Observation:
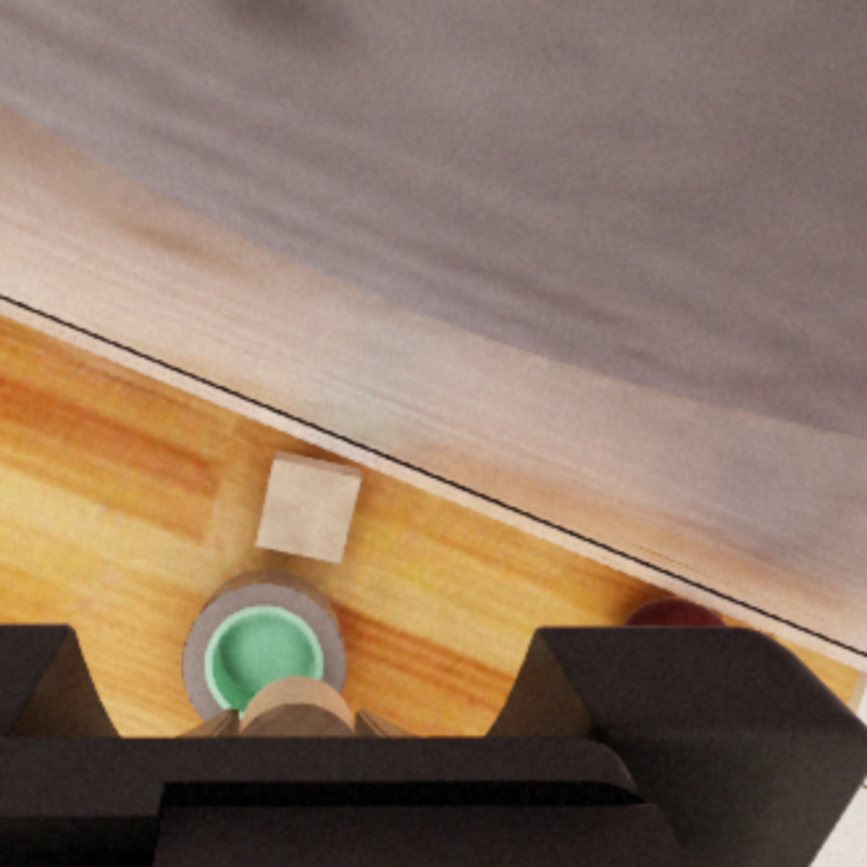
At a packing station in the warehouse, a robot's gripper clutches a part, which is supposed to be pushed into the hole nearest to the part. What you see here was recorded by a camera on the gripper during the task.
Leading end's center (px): (297,736)
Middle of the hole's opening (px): (263,665)
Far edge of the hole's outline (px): (259,717)
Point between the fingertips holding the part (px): (293,723)
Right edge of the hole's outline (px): (315,669)
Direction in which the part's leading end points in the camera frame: [0.00, 0.16, 0.99]
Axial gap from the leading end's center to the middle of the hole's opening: 31 mm
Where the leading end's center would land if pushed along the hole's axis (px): (297,690)

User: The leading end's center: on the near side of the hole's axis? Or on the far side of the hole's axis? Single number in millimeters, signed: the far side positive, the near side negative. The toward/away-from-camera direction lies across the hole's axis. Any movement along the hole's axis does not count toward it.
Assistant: 7

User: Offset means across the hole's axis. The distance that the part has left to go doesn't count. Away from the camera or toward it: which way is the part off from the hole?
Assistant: away

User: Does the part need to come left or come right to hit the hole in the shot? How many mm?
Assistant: Left, 11 mm

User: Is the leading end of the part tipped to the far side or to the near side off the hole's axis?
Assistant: Far side

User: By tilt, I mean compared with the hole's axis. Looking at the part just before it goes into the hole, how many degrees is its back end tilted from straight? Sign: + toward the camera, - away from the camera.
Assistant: +9°
